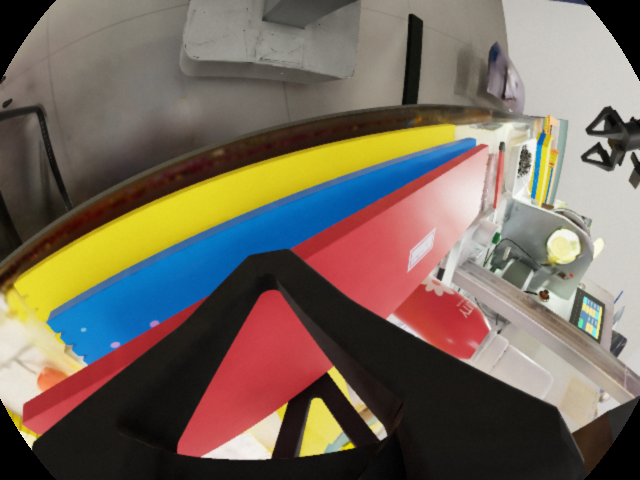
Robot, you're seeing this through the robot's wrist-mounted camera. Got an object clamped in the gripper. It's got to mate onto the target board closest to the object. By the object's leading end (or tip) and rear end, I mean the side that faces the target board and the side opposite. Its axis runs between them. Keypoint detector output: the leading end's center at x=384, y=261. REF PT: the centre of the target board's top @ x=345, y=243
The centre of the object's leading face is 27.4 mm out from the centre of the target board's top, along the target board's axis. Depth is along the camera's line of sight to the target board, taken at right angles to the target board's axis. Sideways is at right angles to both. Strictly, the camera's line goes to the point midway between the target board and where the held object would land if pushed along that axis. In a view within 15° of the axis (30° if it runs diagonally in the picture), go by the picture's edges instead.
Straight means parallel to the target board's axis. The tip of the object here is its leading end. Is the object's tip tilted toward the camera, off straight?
Yes.
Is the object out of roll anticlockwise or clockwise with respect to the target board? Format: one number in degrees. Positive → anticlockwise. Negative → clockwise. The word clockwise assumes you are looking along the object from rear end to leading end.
-1
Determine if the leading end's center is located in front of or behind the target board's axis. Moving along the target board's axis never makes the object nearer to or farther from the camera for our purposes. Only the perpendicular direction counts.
behind
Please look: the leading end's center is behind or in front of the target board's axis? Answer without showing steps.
behind
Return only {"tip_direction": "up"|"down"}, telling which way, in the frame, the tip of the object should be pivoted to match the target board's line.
{"tip_direction": "up"}
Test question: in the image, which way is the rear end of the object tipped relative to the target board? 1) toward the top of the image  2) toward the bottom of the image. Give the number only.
1
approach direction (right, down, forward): [-0.54, -0.40, 0.74]
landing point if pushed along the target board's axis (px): x=351, y=240
